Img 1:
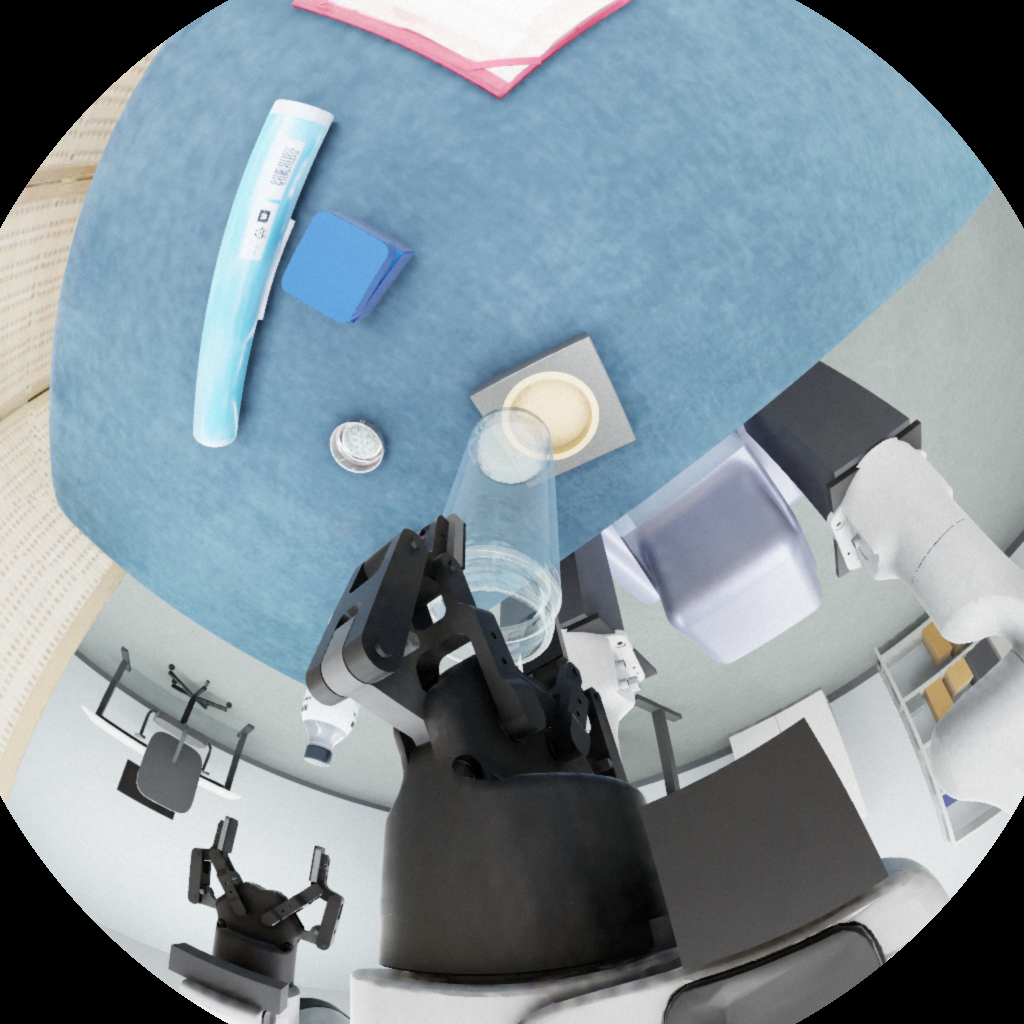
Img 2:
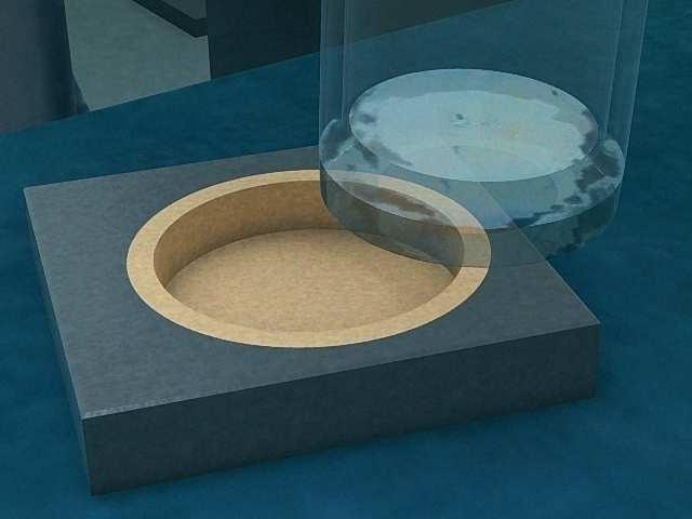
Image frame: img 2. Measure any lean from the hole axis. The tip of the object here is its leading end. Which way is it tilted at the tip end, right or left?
left
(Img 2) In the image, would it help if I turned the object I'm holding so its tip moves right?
Yes
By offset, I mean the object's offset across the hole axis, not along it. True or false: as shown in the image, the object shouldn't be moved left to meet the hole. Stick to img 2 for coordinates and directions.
False
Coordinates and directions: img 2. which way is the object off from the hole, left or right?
right
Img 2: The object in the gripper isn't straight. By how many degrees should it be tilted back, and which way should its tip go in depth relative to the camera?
3°, tip toward the camera
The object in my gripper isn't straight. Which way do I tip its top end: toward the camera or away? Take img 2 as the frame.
Away from the camera.
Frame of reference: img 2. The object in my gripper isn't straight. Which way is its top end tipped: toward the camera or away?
Toward the camera.
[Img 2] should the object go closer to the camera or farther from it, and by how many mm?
closer to the camera, 14.2 mm
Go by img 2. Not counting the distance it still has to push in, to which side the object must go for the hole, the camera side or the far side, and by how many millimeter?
To the camera side, 14.2 mm.
